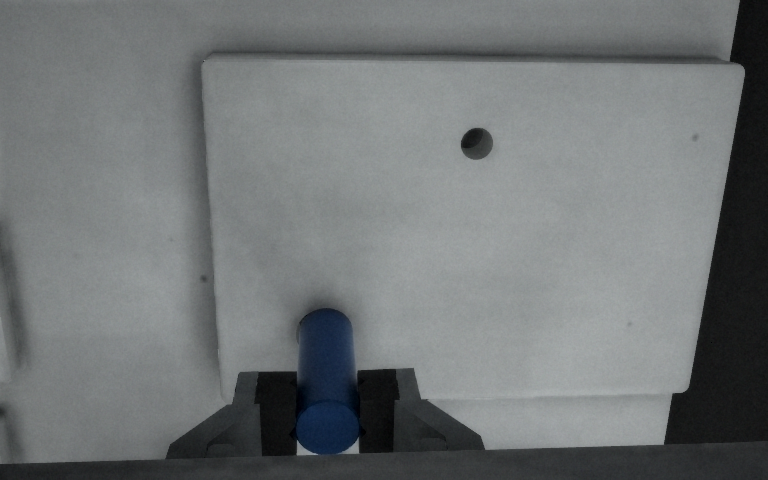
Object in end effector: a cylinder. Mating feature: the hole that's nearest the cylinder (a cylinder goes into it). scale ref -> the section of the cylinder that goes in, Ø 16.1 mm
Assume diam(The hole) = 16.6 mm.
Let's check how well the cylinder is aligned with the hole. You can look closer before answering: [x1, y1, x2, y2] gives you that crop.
[220, 250, 420, 450]
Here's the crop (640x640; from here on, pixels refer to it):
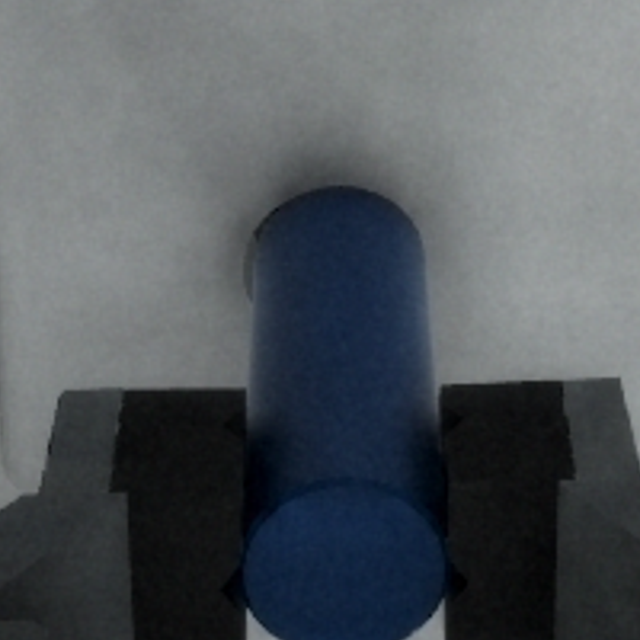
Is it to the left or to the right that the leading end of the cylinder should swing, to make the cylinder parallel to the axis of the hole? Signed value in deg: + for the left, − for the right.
0
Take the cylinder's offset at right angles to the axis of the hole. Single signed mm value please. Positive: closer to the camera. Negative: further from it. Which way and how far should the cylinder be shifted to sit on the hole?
-2
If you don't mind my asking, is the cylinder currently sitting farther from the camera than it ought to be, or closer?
closer
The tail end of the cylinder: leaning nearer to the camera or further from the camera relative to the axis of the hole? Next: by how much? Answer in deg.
0 degrees
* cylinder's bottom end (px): [339, 260]
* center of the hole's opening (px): [333, 271]
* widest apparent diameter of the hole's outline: 177 px
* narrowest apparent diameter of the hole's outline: 158 px
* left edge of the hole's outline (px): [243, 272]
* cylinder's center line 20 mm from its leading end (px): [340, 367]
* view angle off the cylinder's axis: 27 degrees
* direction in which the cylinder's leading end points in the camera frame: [-0.07, -0.35, 0.93]
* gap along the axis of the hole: 1 mm
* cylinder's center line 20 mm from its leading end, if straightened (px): [340, 365]
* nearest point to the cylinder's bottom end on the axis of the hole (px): [333, 277]
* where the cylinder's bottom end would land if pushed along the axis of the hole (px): [339, 254]
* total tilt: 0 degrees
